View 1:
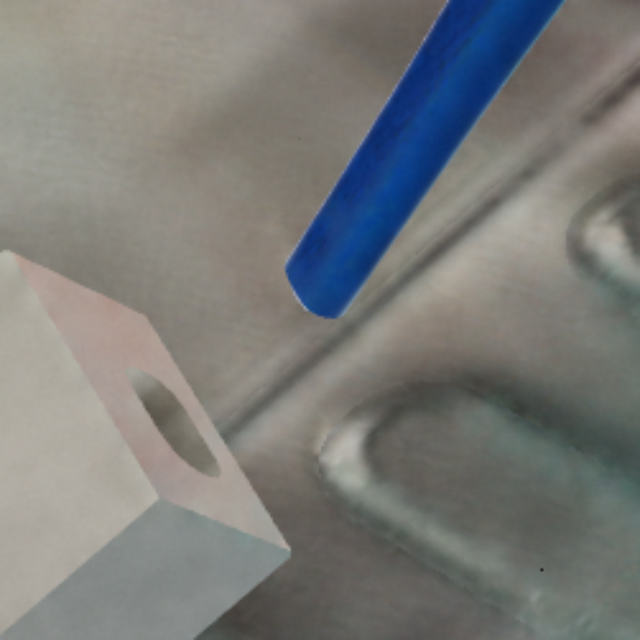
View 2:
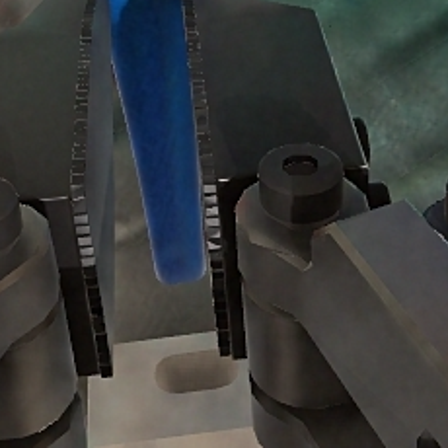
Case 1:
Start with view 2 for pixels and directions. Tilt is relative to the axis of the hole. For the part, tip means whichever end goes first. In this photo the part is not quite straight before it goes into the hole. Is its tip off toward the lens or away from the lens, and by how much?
Away from the lens, 27°
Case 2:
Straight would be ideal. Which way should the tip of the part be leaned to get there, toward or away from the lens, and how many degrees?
Toward the lens, 27°
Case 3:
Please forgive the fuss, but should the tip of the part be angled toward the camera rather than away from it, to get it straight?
Yes
